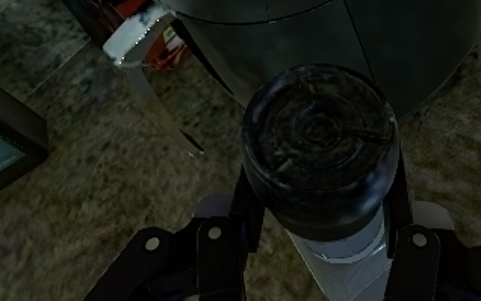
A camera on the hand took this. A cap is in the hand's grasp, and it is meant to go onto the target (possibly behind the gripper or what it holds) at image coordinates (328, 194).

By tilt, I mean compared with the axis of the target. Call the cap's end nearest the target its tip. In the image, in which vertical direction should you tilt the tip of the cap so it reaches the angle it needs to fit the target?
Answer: Up
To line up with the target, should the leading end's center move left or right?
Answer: left
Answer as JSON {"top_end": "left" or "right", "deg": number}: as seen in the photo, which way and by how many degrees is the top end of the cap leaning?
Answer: {"top_end": "right", "deg": 13}
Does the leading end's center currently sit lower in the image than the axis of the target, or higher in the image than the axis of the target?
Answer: lower
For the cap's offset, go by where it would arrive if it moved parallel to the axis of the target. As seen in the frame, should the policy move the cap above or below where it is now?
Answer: Above
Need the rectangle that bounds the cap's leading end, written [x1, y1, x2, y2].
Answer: [265, 129, 384, 242]
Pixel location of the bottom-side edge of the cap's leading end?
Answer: (326, 243)
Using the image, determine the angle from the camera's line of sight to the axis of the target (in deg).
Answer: 26
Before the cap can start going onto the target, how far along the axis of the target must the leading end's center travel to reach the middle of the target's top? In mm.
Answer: 21.2 mm
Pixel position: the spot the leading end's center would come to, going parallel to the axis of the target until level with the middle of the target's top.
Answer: (336, 201)
